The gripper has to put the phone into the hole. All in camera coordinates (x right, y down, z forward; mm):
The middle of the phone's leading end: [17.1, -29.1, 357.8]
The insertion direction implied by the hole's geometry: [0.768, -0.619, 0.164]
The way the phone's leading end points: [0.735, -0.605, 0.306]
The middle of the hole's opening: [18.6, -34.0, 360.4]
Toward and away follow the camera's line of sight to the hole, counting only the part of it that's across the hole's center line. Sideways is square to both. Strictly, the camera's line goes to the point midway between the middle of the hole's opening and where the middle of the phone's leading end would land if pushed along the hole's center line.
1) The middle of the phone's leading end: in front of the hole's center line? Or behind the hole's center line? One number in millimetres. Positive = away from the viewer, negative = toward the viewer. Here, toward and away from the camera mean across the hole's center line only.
-2.0
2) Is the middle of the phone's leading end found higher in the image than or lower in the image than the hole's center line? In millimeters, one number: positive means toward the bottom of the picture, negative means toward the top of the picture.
2.8
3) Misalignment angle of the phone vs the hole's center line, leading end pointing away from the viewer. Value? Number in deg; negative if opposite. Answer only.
8
